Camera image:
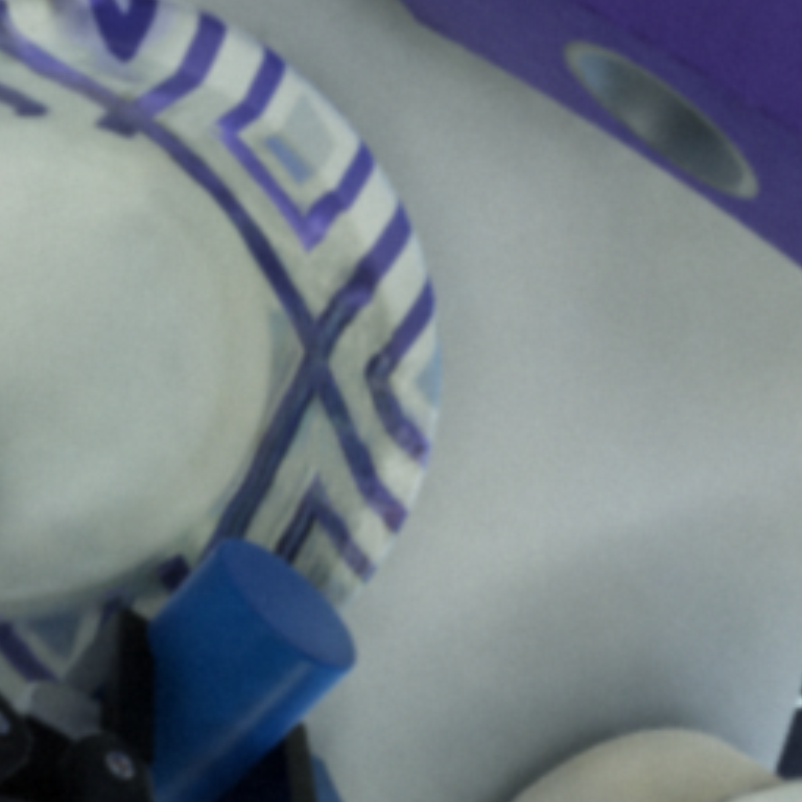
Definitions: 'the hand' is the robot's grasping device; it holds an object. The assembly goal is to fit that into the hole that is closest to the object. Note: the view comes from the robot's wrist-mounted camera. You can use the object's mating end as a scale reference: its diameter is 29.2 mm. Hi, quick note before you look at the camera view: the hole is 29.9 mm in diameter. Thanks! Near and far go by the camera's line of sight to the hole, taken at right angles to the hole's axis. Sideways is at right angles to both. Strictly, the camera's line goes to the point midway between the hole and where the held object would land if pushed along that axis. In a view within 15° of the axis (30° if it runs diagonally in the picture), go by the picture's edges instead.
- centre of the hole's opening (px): (660, 120)
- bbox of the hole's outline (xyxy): [578, 53, 742, 186]
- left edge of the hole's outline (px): (577, 58)
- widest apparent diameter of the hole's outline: 206 px
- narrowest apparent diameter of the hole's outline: 51 px
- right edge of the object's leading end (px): (357, 663)
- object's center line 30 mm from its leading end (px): (174, 722)
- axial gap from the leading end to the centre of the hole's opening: 93.0 mm
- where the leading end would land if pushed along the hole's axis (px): (657, 122)
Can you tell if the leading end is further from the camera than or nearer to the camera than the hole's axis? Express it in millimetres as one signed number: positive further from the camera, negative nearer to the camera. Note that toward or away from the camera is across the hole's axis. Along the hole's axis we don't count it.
2.0
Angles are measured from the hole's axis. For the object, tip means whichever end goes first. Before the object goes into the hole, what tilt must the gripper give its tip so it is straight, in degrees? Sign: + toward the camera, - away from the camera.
-3°
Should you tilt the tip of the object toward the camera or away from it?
away
